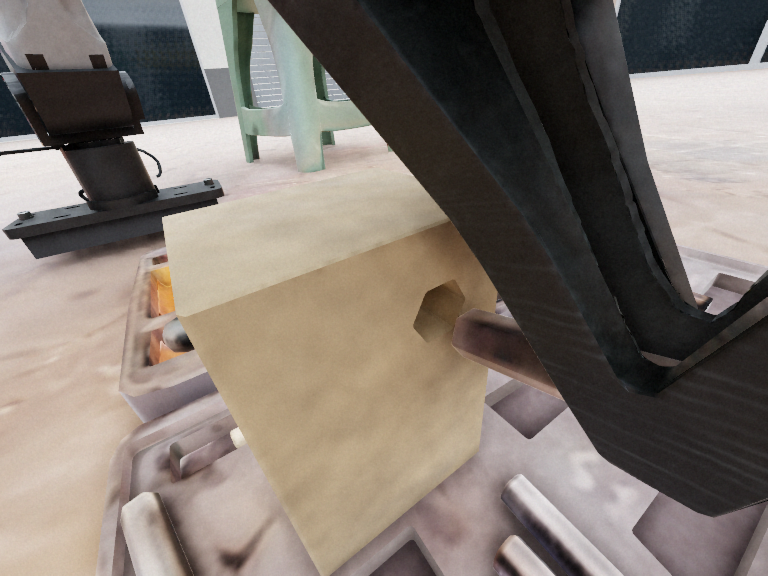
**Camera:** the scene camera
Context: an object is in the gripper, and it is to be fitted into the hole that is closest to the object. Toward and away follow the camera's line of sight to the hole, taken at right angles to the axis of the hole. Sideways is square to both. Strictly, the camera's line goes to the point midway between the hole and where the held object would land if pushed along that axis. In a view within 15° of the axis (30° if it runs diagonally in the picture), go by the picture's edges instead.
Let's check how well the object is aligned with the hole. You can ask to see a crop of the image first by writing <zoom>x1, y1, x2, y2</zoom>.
<zoom>370, 260, 540, 430</zoom>
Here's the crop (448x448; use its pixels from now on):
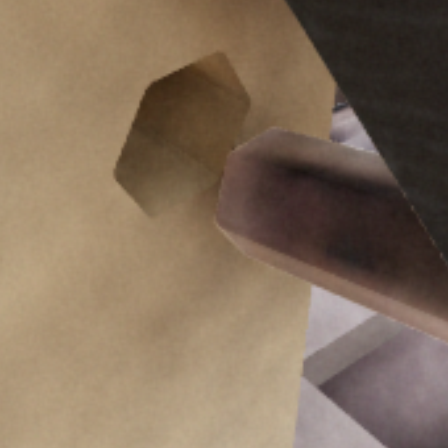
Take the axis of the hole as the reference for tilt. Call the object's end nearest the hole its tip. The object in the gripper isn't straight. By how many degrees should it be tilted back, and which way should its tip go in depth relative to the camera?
9°, tip toward the camera
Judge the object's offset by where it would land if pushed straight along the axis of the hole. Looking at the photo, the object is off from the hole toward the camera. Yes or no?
No
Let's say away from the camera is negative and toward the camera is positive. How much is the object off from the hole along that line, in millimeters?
-7.3 mm
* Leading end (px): (252, 188)
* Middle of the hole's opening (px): (185, 136)
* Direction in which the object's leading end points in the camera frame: [-0.55, -0.15, 0.82]
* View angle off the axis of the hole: 54°
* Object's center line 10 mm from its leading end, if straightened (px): (349, 253)
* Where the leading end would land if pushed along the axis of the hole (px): (223, 168)
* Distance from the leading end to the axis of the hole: 7.3 mm
